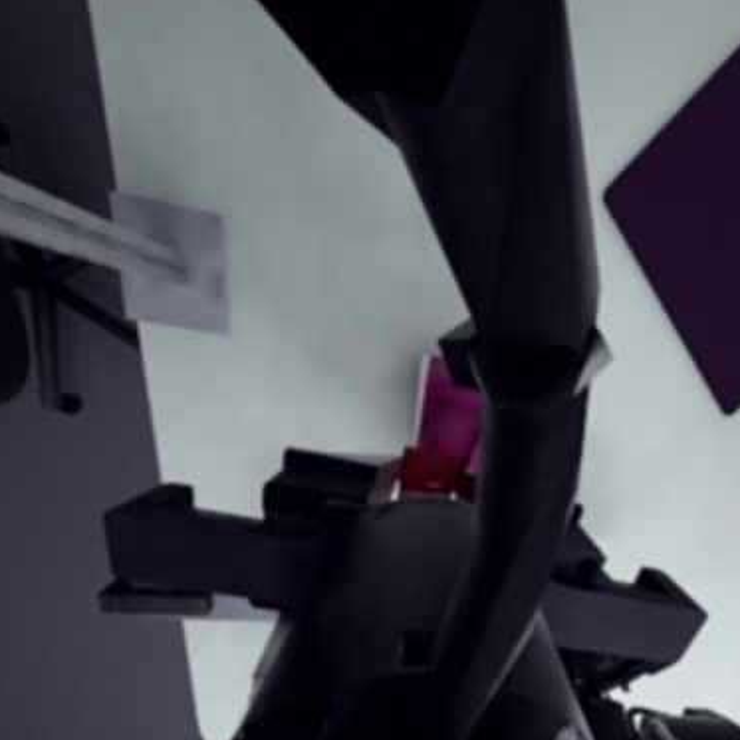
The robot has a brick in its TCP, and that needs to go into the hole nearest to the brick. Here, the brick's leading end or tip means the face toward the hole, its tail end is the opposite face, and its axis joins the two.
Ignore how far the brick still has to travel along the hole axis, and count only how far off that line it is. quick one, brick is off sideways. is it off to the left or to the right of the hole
to the left

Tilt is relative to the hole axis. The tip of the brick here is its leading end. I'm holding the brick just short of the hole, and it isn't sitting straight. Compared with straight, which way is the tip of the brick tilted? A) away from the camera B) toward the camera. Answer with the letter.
B

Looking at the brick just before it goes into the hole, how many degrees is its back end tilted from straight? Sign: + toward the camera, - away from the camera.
-15.4°

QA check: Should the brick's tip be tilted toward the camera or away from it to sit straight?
The tip should be tilted 15.4° away from the camera.
